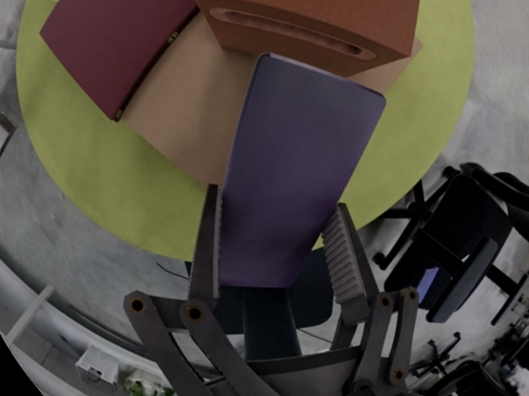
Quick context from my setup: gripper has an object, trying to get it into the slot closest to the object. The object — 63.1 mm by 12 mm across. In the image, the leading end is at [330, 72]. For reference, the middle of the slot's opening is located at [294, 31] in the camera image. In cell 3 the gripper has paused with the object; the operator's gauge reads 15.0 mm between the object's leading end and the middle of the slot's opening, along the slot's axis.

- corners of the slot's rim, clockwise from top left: [223, 9], [365, 50], [354, 56], [226, 20]
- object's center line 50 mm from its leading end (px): [292, 169]
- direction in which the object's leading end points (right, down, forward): [0.34, -0.84, -0.42]
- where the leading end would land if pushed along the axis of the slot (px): [338, 42]
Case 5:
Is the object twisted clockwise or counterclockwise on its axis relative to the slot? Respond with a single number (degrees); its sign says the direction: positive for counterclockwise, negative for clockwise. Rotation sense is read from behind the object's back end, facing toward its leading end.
-8
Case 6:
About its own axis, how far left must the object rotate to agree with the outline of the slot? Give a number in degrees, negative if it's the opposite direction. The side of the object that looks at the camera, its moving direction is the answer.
8
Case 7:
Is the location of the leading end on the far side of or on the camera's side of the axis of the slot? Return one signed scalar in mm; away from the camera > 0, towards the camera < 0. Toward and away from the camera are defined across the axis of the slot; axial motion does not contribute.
-1.1
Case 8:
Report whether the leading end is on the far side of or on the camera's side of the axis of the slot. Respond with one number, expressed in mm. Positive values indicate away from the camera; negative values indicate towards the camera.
-1.1
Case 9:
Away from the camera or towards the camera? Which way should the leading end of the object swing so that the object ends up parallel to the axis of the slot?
away
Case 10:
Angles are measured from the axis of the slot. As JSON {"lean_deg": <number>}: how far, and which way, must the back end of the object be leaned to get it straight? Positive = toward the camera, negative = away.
{"lean_deg": 16}
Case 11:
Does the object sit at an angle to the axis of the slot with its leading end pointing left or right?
right
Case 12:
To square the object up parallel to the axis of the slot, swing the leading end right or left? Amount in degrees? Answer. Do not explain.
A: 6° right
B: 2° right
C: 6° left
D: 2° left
C
